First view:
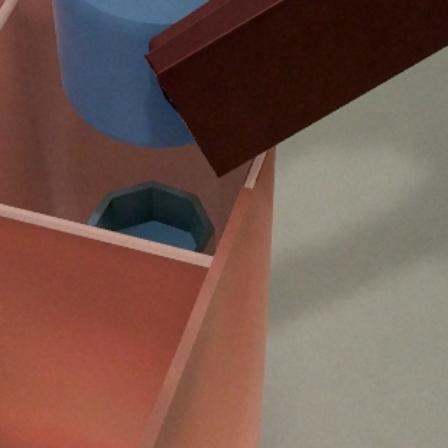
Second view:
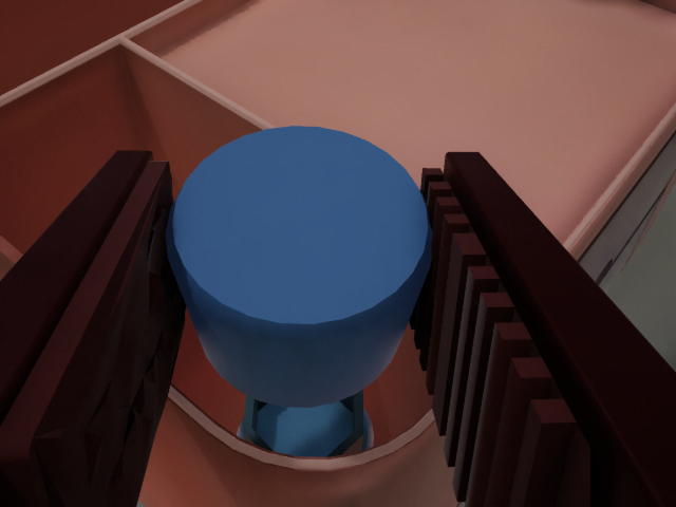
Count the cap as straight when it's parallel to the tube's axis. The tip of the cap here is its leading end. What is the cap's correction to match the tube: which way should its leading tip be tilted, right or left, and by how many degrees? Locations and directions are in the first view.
Right, 3 degrees
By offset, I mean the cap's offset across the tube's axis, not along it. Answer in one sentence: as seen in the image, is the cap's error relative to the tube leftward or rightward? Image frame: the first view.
Its error is rightward.
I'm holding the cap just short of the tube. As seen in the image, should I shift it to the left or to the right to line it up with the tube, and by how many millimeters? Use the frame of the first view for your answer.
To the left, 1.8 mm
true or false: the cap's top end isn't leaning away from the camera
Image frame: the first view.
false
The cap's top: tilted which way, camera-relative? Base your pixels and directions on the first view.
Away from the camera.
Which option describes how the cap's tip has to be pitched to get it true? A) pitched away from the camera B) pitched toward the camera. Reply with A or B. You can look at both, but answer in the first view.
A
